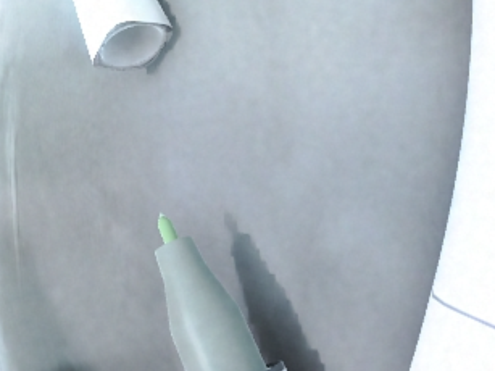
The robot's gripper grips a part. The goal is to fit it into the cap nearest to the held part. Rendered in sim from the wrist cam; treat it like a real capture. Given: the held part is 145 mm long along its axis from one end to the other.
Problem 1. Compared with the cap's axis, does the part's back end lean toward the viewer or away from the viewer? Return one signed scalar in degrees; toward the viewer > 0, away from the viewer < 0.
1.8
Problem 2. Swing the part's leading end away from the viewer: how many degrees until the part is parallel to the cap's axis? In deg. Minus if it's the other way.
-1.8
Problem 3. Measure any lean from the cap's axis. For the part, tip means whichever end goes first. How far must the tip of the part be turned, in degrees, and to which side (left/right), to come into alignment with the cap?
1.7 degrees, right
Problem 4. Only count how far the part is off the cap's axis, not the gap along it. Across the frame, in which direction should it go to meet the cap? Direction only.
right
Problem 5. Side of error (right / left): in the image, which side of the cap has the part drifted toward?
Left
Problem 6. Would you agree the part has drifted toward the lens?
Yes
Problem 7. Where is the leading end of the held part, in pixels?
(160, 212)
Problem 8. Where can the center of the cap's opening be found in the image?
(132, 47)
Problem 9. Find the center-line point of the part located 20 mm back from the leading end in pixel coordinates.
(207, 325)
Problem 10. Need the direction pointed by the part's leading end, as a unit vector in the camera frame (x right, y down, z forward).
[-0.38, -0.91, 0.17]
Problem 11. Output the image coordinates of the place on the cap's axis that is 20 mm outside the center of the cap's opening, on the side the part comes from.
(167, 129)
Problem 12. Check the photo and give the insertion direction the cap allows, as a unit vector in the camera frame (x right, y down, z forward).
[-0.36, -0.92, 0.14]
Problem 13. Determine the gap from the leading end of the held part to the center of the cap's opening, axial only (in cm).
3.47 cm
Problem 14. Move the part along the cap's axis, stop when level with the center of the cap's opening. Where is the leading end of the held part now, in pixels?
(99, 53)
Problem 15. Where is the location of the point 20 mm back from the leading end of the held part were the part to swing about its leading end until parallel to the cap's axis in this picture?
(204, 326)
